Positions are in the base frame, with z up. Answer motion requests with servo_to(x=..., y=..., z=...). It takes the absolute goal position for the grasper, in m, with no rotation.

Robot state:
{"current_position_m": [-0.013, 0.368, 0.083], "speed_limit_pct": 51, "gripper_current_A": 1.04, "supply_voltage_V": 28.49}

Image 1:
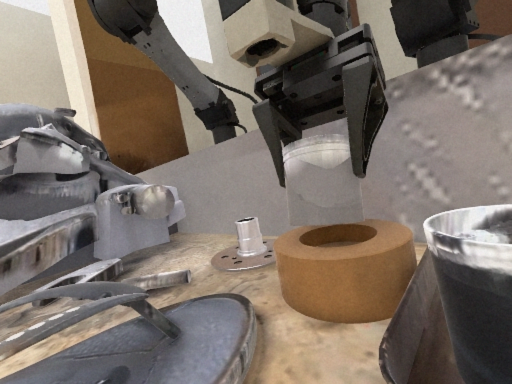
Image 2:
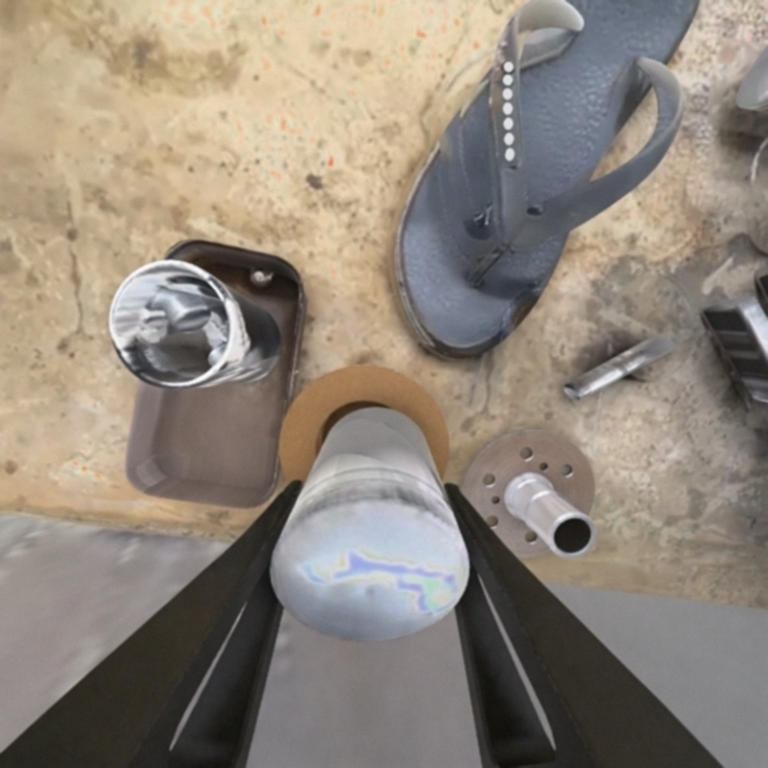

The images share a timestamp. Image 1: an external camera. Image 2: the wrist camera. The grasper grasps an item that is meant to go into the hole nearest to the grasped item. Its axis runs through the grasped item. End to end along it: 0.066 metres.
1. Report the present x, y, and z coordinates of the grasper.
[-0.013, 0.368, 0.083]
